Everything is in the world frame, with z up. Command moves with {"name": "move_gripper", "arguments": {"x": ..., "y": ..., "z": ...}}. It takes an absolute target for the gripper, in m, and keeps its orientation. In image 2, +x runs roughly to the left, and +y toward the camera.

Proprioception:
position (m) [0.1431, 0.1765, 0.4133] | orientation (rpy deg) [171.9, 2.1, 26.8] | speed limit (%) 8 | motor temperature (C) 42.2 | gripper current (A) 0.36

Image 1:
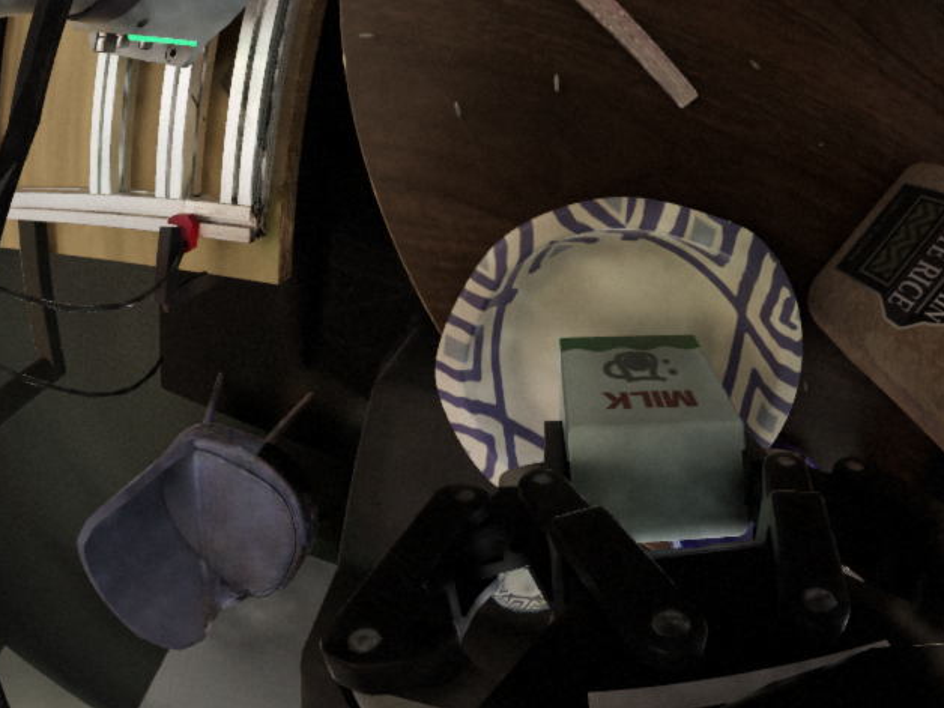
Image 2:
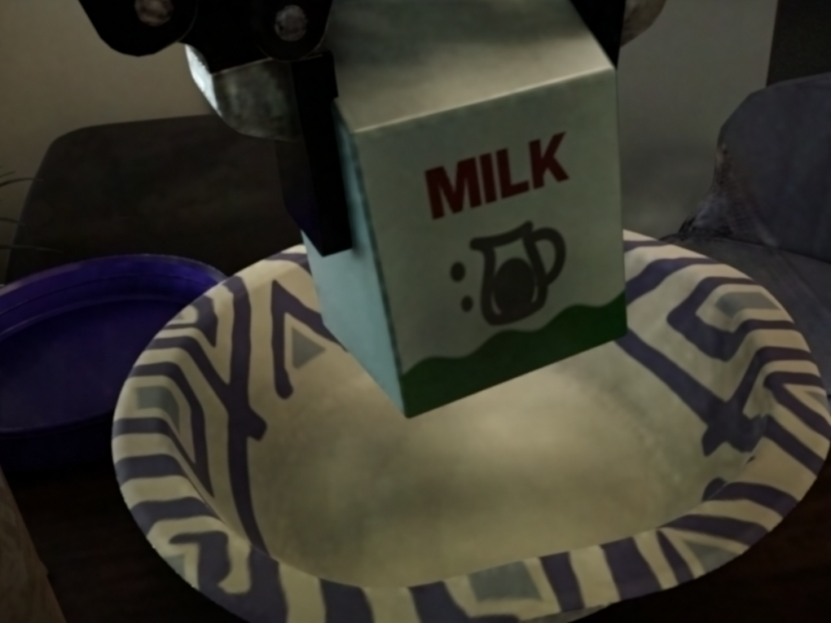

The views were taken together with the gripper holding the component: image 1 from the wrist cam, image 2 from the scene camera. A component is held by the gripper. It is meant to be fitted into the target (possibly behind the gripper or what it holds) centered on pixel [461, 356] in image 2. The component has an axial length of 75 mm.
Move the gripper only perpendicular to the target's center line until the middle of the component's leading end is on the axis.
{"name": "move_gripper", "arguments": {"x": 0.1445, "y": 0.1786, "z": 0.4133}}

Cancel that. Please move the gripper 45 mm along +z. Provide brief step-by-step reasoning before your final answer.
Now at [0.1431, 0.1765, 0.4133]
Move by [0.0000, 0.0000, 0.0450]
x: 0.1431 + 0.0000 = 0.1431
y: 0.1765 + 0.0000 = 0.1765
z: 0.4133 + 0.0450 = 0.4583
Final answer: {"name": "move_gripper", "arguments": {"x": 0.1431, "y": 0.1765, "z": 0.4583}}
